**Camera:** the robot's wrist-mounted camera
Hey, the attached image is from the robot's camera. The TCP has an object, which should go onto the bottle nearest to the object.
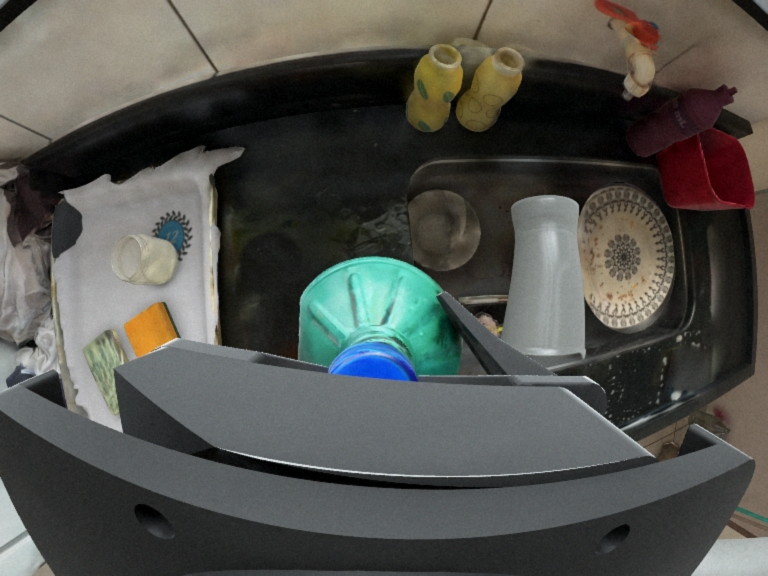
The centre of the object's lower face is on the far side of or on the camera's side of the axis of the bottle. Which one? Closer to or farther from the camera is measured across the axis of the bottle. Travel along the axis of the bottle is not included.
far side
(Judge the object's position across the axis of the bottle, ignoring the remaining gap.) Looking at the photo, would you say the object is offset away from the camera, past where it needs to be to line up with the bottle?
Yes
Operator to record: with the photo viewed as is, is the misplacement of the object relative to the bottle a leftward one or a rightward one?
Leftward
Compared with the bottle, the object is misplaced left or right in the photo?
Left
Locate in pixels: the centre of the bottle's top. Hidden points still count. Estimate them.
[377, 374]
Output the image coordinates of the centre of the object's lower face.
[371, 386]
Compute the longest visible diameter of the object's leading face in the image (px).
90 px
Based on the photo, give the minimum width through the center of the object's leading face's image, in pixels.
87 px
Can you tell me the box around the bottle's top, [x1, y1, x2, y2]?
[342, 340, 412, 407]
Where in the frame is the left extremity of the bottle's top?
[342, 377]
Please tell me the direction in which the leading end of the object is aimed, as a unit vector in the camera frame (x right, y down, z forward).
[-0.05, 0.09, 0.99]
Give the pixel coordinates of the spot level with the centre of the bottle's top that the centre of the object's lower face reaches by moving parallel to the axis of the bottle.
[371, 384]
